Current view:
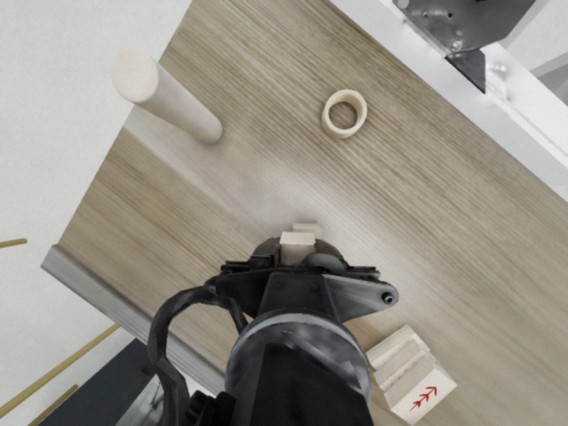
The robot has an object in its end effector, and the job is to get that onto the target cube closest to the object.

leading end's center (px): [297, 246]
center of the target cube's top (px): [306, 243]
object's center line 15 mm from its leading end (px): [297, 253]
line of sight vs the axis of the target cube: 17 degrees
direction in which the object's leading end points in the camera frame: [0.08, -0.20, 0.98]
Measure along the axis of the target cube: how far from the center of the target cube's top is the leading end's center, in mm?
Hard to tell at this size: probably 0 to 13 mm. A closer look would settle it.
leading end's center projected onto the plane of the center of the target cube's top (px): [297, 244]
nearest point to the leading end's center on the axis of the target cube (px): [307, 245]
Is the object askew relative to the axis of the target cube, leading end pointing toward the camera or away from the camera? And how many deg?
5 degrees toward
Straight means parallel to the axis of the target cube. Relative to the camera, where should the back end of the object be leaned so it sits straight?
Toward the camera
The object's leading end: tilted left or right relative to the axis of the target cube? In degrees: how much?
1 degree right
